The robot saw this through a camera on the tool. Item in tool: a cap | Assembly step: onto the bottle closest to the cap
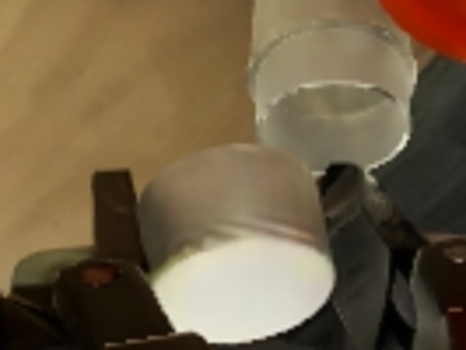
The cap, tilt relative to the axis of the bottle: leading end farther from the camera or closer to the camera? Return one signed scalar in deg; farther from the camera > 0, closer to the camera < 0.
+5.6
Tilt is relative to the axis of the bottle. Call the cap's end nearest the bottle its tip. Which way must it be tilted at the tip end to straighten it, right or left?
right
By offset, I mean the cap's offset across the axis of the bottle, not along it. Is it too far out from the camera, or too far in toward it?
Too far out from the camera, 1.7 mm.
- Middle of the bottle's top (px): [333, 132]
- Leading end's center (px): [227, 205]
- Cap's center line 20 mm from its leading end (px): [242, 299]
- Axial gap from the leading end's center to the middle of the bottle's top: 15.5 mm
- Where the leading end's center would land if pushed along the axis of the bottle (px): [232, 135]
